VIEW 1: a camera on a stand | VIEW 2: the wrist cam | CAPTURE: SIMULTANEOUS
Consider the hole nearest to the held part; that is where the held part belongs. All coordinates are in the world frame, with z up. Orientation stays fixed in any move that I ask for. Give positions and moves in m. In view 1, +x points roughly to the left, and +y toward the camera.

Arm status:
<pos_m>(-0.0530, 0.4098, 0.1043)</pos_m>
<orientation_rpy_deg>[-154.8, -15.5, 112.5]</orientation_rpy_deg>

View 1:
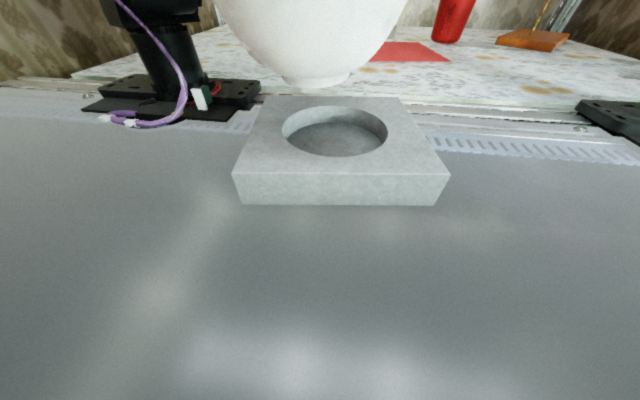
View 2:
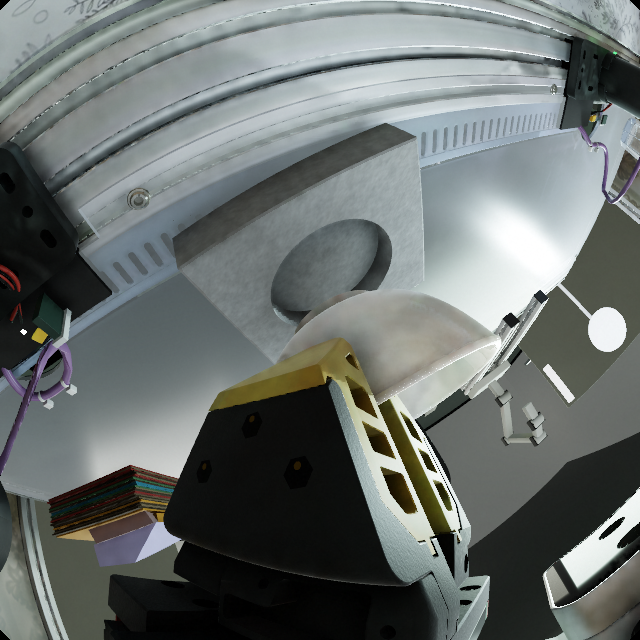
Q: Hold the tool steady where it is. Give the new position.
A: (-0.0530, 0.4098, 0.1043)
